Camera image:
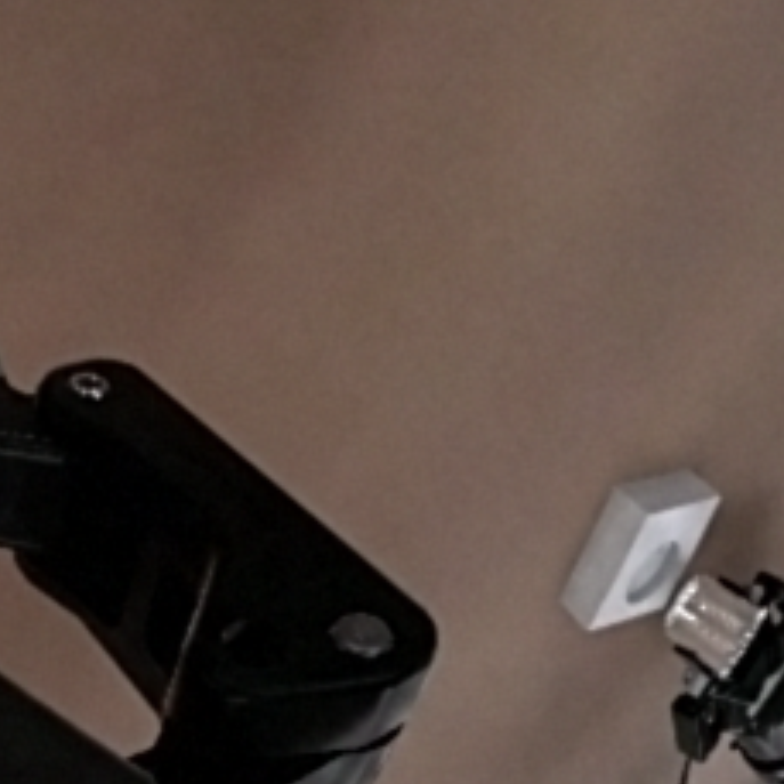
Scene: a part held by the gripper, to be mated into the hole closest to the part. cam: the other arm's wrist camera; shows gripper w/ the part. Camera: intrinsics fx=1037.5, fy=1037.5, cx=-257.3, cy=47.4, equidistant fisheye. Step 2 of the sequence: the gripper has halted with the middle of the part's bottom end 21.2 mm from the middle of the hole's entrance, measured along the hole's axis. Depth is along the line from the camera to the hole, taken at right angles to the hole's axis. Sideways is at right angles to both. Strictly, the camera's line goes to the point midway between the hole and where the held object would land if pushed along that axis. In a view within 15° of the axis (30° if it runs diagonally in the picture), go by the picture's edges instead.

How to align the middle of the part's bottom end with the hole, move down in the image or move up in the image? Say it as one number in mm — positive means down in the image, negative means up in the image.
-0.8
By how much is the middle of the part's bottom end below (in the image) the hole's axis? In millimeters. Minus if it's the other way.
0.8
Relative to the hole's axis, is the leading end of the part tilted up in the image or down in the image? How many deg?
Down, 9°
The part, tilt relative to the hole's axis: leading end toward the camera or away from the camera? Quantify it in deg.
Toward, 13°
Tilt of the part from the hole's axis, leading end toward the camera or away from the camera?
Toward
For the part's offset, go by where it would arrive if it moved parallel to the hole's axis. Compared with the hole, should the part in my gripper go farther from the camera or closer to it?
It should go closer to the camera.
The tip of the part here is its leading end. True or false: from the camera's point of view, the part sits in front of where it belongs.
False
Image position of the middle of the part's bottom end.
(680, 601)
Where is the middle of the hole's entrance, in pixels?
(653, 573)
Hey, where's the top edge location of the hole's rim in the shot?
(678, 542)
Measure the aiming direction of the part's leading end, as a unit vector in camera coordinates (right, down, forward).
[-0.27, -0.21, 0.94]
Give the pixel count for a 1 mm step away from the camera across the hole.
0.6
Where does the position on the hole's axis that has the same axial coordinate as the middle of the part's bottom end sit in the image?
(671, 591)
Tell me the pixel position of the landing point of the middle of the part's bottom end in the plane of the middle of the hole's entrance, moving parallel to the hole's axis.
(662, 583)
